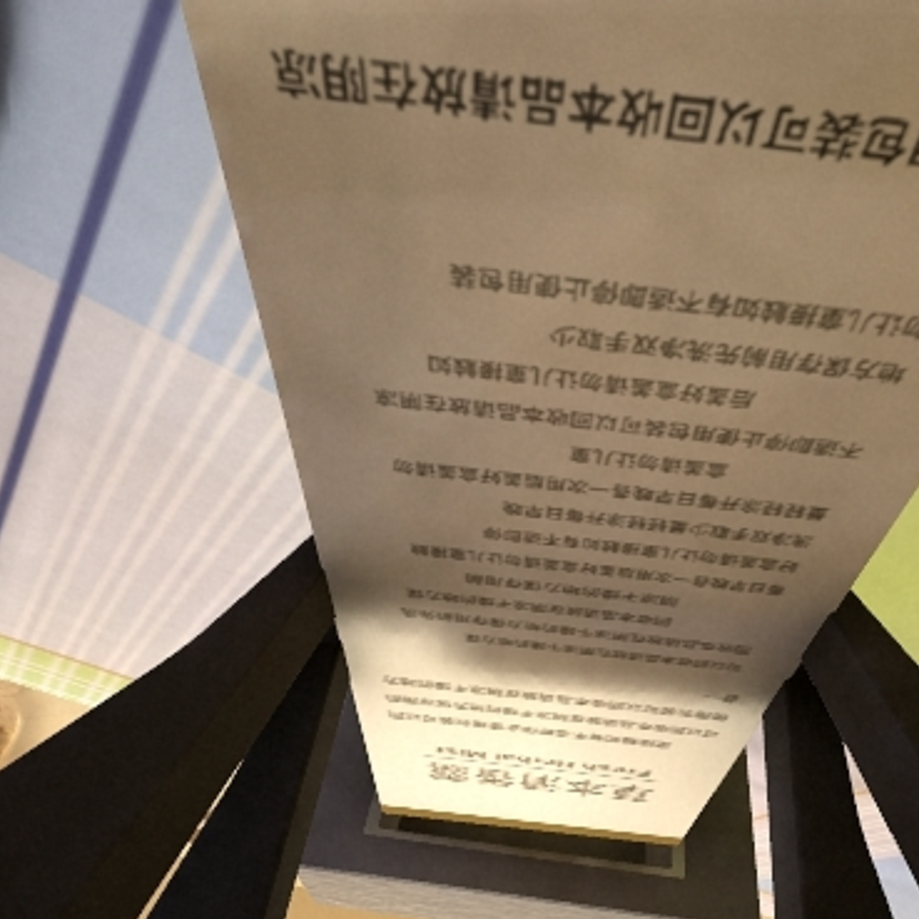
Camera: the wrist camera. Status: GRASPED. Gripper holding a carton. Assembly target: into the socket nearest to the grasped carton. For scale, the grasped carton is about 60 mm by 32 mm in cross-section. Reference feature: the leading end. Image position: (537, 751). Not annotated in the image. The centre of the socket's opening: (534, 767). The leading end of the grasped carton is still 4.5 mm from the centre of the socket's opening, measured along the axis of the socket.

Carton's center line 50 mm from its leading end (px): (558, 626)
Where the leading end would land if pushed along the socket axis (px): (535, 759)
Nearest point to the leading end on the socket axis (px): (535, 760)
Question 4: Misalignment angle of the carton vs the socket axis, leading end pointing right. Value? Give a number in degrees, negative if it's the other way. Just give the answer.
1
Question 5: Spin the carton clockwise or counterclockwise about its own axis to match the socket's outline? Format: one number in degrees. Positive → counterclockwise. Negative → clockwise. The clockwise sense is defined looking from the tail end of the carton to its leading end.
-1
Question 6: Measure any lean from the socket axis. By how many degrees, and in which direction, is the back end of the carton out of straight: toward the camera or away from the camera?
2°, away from the camera
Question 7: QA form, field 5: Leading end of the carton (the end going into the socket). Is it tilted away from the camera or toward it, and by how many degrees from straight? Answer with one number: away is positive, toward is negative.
-2°
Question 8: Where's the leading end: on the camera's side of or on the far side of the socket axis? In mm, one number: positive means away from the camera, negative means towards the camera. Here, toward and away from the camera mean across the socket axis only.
1.8
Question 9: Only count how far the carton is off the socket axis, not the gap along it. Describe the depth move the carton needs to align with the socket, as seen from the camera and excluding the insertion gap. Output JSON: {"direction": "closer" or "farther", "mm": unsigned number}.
{"direction": "closer", "mm": 1.8}
